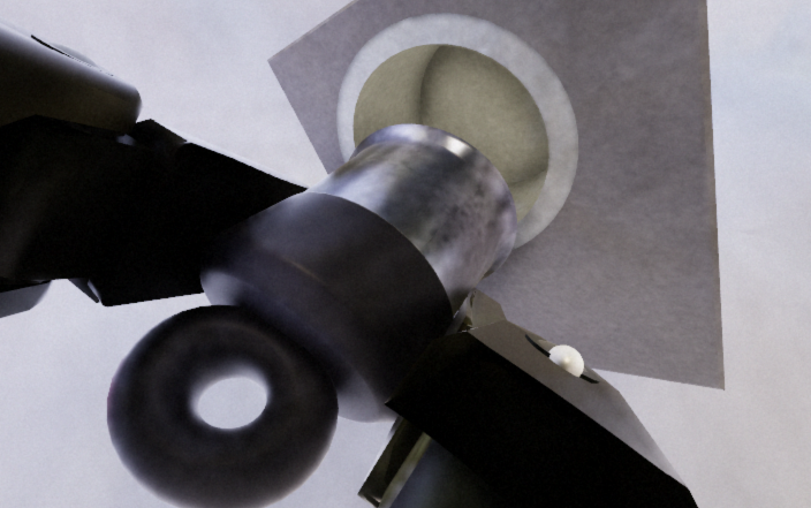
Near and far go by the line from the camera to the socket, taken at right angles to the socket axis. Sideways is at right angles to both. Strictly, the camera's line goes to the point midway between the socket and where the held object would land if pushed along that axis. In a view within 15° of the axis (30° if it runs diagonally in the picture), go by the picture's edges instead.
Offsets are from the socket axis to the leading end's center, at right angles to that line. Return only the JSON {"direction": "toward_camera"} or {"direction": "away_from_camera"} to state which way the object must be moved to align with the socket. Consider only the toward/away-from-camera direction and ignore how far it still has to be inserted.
{"direction": "toward_camera"}
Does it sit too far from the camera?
Yes.
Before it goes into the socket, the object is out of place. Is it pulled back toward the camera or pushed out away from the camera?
Pushed out
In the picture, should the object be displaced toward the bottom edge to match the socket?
No
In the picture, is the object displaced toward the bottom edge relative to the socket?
Yes
